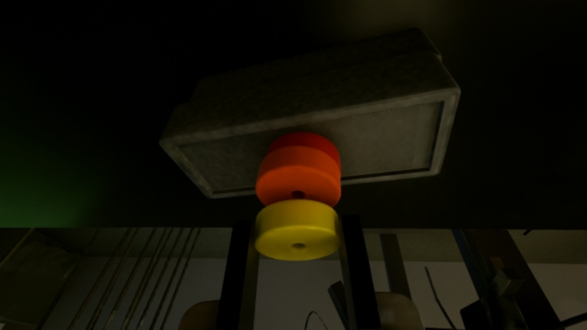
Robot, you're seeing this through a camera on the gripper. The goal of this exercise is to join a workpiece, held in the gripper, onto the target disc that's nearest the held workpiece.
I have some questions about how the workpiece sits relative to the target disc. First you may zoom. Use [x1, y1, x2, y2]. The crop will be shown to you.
[210, 150, 380, 320]
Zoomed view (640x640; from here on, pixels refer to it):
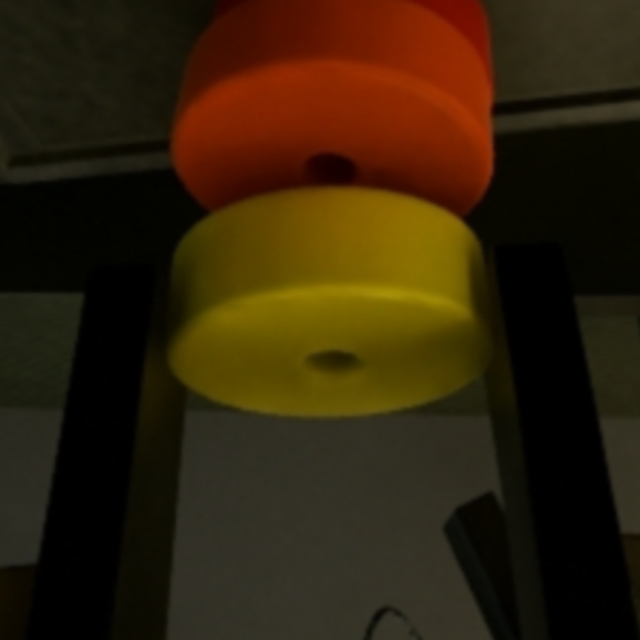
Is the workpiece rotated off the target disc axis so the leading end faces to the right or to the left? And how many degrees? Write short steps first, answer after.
Leading end at [327, 262]
10 mm back along its center line: [330, 350]
If it were straight, that would be at [322, 348]
The difference has a component of 8.1 px to the right
At about 9.68 px/mm, that's 8.1 / 9.68 = 0.8 mm
Its back end leans asin(0.8 / 10) = 5° that way, so its leading end points to the left
Answer: 5 deg left
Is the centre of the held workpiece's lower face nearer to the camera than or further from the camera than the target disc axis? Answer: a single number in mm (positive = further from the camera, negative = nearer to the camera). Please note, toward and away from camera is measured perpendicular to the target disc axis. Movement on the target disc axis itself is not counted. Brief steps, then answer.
Leading end at [327, 262], target disc at [330, 173]
Gap along the axis ≈ 4.2 mm
Pushed straight on, it lands at [329, 230]
Its miss has a component of 56.1 px further from the camera
Scale that way ≈ 5.06 px/mm
Offset = 56.1 / 5.06 = 11.1 mm
Answer: 11.1
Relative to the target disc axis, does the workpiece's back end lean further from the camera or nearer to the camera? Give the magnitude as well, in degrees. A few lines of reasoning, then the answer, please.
If it were straight, the workpiece would be seen about 60° from end-on
It's seen about 63° from end-on
Its back end leans 63 - 60 = 3° further from the camera, so its leading end points nearer to the camera
Answer: 3 deg further
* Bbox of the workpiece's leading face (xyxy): [173, 180, 480, 326]
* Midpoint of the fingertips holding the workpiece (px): [329, 294]
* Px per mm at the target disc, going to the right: 9.5
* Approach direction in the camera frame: [0.06, -0.74, 0.67]
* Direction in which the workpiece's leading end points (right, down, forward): [-0.02, -0.77, 0.64]
